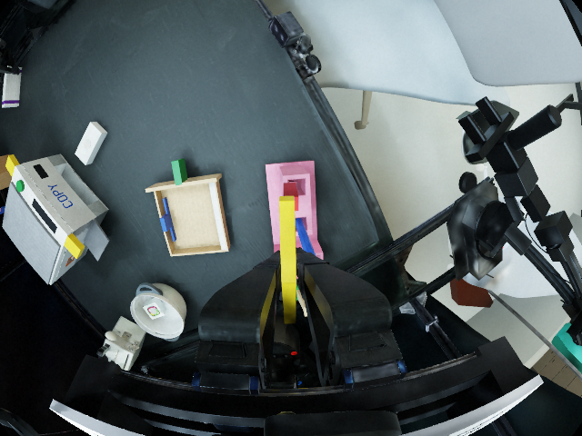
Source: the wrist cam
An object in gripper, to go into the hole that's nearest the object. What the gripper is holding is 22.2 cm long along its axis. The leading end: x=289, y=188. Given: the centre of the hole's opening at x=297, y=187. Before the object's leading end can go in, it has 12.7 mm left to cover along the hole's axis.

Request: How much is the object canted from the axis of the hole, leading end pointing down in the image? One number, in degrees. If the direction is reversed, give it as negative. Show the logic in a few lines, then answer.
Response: Leading end at x=289, y=188
50 mm back along its center line: x=290, y=201
If it were straight, that would be at x=293, y=199
The difference has a component of 1.2 px down in the image
At about 0.94 px/mm, that's 1.2 / 0.94 = 1.3 mm
Its back end leans asin(1.3 / 50) = 1° that way, so its leading end points up in the image
Answer: -1
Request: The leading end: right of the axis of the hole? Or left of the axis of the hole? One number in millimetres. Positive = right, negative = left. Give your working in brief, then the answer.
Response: Leading end at x=289, y=188, hole at x=297, y=187
Gap along the axis ≈ 12.7 mm
Pushed straight in, it lands at x=288, y=186
Its miss has a component of 8.5 px left
Scale that way ≈ 0.79 px/mm
Offset = 8.5 / 0.79 = 10.8 mm
Answer: -10.8
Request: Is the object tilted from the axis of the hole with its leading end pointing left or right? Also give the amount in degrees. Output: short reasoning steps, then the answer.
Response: Leading end at x=289, y=188
50 mm back along its center line: x=290, y=201
If it were straight, that would be at x=293, y=199
The difference has a component of 3.1 px left
At about 0.98 px/mm, that's 3.1 / 0.98 = 3.2 mm
Its back end leans asin(3.2 / 50) = 4° that way, so its leading end points right
Answer: 4° right
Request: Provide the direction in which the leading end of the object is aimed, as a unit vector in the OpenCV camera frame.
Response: [-0.03, -0.37, 0.93]
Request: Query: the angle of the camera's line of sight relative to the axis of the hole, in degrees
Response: 15
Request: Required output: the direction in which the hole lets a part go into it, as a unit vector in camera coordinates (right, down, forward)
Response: [-0.09, -0.34, 0.94]
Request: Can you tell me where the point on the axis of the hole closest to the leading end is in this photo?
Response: x=298, y=190
